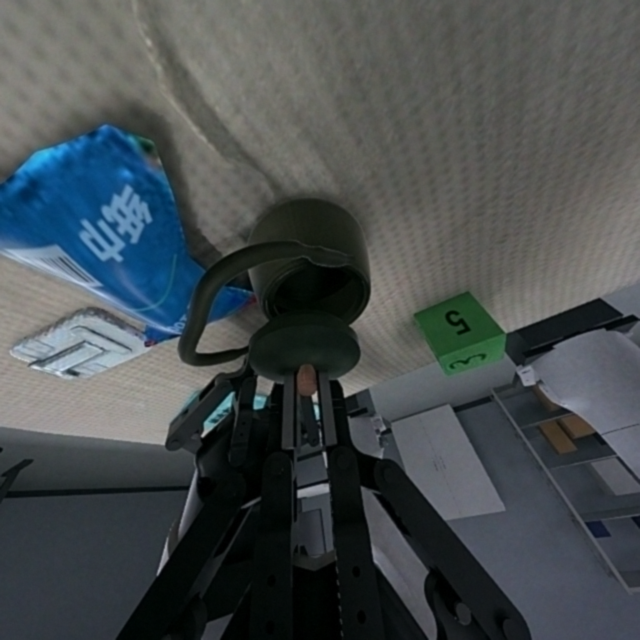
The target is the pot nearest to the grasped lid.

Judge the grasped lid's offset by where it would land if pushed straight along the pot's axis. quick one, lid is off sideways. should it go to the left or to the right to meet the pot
to the right

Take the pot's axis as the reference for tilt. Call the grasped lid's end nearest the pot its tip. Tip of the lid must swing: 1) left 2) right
1

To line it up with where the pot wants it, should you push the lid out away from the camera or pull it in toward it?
Pull in

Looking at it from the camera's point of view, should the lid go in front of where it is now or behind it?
front

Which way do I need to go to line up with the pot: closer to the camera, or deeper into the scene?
Closer to the camera.
